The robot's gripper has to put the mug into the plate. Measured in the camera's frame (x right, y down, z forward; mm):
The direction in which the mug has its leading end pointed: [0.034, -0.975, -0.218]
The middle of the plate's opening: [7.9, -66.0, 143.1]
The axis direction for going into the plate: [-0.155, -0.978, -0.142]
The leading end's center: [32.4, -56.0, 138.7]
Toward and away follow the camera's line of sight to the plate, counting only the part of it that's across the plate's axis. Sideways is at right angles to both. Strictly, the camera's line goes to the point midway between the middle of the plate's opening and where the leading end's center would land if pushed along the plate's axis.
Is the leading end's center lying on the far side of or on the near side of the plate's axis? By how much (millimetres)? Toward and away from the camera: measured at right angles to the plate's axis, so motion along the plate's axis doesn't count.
1.8 mm to the near side
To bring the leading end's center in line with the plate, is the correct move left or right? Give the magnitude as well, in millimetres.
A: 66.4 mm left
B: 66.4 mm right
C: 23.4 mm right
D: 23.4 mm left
D
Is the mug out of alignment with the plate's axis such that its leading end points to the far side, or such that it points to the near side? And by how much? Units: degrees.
2° to the near side
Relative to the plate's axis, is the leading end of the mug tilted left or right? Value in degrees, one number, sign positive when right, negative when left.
11
